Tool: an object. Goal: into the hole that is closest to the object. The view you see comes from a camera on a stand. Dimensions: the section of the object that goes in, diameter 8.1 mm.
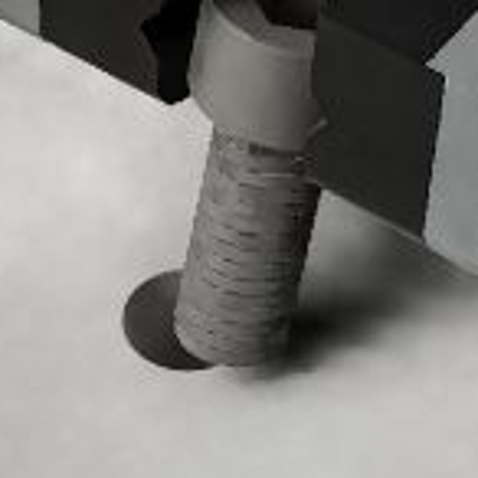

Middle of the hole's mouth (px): [188, 318]
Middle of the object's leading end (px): [230, 330]
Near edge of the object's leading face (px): [232, 368]
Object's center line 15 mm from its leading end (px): [267, 160]
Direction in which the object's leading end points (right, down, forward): [-0.23, 0.77, 0.60]
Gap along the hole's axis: 1.9 mm
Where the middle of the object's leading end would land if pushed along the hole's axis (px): [229, 347]
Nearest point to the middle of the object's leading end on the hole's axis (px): [187, 302]
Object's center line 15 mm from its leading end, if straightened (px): [230, 194]

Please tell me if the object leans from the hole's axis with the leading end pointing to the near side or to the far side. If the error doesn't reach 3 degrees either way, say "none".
Near side

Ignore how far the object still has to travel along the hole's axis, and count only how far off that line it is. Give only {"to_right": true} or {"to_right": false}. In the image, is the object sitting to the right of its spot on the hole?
{"to_right": true}

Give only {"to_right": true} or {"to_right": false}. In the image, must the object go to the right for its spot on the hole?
{"to_right": false}

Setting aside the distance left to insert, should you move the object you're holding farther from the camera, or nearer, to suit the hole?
Farther

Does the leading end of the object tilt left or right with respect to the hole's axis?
Left

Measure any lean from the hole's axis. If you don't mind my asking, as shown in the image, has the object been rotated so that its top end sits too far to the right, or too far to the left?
Its top end sits 10° too far to the right.
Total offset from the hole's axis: 3.9 mm
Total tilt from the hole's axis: 17 degrees
